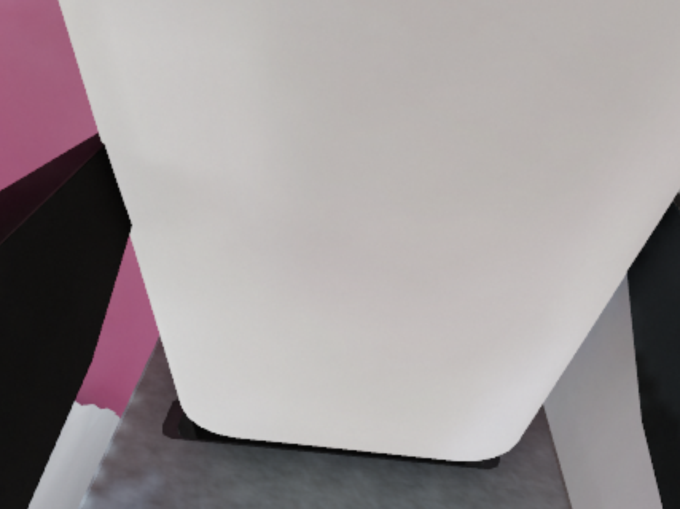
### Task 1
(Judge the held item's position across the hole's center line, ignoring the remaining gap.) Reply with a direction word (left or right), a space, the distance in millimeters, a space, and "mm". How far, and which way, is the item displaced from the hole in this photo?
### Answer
right 3.9 mm
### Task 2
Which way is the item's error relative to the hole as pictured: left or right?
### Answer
Right
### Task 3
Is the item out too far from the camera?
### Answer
No
